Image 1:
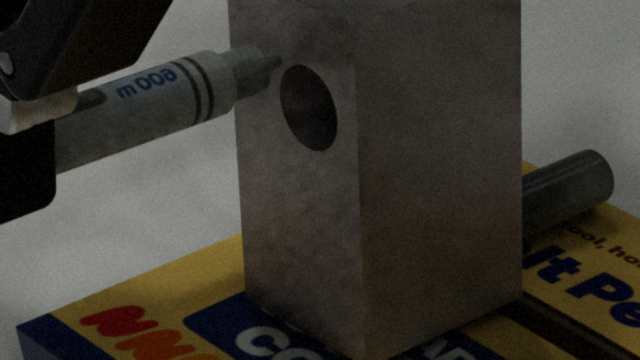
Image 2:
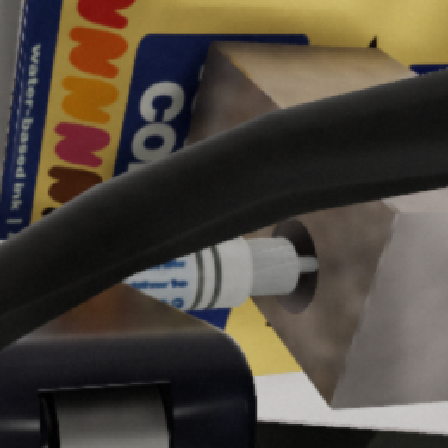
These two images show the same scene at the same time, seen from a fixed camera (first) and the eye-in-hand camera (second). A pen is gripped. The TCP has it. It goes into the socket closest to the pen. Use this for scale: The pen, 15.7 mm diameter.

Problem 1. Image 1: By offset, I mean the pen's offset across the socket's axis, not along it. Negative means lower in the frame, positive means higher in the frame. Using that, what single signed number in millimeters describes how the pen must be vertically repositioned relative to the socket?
-13.0 mm

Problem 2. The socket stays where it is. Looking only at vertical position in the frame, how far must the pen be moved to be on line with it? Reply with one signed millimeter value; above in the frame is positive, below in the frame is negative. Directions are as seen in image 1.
-13.0 mm

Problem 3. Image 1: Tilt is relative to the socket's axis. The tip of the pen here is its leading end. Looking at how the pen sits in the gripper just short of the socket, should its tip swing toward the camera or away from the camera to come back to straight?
Its tip should swing 2° toward the camera.

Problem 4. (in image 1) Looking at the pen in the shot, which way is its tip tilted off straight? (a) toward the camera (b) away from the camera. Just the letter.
b

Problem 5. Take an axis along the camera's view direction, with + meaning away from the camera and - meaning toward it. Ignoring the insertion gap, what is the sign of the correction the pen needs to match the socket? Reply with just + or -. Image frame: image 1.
-

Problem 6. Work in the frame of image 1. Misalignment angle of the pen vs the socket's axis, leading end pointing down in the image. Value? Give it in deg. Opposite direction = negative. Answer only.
0
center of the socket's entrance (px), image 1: [308, 108]
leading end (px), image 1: [280, 59]
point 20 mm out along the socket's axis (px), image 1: [241, 133]
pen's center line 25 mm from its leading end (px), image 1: [196, 88]
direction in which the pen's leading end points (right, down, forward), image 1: [0.76, -0.29, 0.58]
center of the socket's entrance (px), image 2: [291, 265]
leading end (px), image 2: [317, 263]
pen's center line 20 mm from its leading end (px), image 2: [231, 268]
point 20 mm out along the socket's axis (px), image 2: [210, 267]
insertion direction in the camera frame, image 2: [0.96, 0.02, 0.27]
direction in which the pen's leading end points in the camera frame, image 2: [0.96, -0.01, 0.28]
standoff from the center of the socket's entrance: 1.6 mm
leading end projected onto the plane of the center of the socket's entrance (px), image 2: [324, 263]
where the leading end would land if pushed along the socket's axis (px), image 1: [285, 57]
